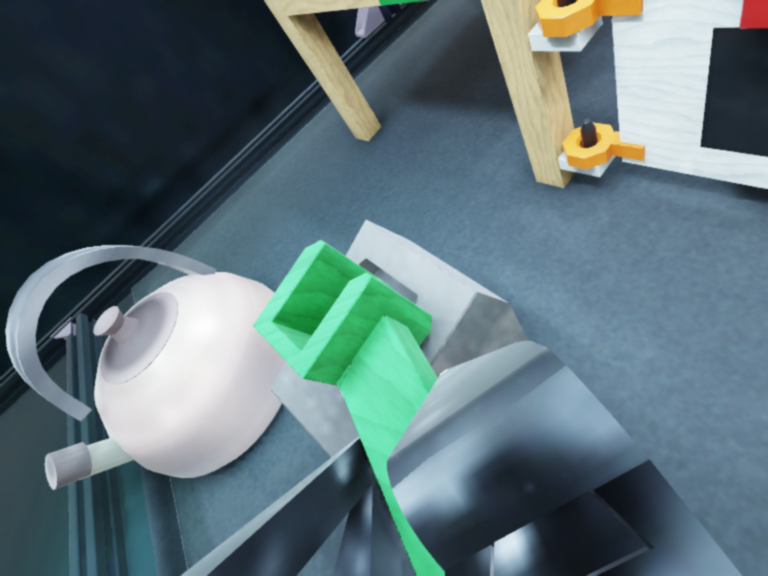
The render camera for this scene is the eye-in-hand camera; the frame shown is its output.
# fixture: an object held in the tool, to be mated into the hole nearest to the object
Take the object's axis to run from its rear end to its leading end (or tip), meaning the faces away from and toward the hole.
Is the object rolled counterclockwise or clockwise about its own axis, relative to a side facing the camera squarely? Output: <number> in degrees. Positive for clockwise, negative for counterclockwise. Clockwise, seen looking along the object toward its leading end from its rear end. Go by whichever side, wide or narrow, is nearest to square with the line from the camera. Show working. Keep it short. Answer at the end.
Across its leading end, its midline runs from (360, 373) to (411, 301)
Square to the camera, that would run from (367, 378) to (403, 297)
So it's rolled about 13° clockwise
Final answer: +13
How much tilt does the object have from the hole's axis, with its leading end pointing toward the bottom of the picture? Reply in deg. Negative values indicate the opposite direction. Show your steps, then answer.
Leading end at (386, 337)
30 mm back along its center line: (331, 313)
If it were straight, that would be at (326, 334)
The difference has a component of 21.1 px toward the top of the picture
At about 3.85 px/mm, that's 21.1 / 3.85 = 5.5 mm
Its rear end leans asin(5.5 / 30) = 11° that way, so its leading end points toward the bottom of the picture
Final answer: +11
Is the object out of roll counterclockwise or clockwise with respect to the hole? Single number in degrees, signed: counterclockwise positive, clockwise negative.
+1
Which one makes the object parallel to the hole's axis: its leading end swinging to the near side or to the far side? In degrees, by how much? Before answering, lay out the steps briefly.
Leading end at (386, 337)
30 mm back along its center line: (331, 313)
If it were straight, that would be at (326, 334)
The difference has a component of 1.6 px to the near side
At about 3.01 px/mm, that's 1.6 / 3.01 = 0.5 mm
Its rear end leans asin(0.5 / 30) = 1° that way, so its leading end points to the far side
Final answer: 1° to the near side
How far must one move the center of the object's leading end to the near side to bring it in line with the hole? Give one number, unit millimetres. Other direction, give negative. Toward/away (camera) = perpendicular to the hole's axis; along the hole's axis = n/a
-11.5
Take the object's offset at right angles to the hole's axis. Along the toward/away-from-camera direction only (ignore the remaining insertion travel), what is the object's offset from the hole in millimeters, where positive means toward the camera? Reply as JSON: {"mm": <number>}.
{"mm": 11.5}
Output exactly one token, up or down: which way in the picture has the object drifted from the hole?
down
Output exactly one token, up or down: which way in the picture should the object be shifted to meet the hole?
up
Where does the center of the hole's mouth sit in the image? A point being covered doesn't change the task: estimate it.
(366, 317)
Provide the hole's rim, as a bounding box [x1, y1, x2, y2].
[317, 255, 422, 383]
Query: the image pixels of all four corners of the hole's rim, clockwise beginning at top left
(362, 255), (422, 298), (370, 383), (317, 334)
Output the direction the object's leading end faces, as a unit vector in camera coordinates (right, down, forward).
[0.48, 0.31, 0.82]
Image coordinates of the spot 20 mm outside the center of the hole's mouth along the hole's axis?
(329, 313)
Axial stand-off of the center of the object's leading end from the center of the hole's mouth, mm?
4.7 mm
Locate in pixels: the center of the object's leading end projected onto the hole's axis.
(358, 316)
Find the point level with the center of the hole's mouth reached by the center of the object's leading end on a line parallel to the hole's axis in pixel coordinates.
(393, 338)
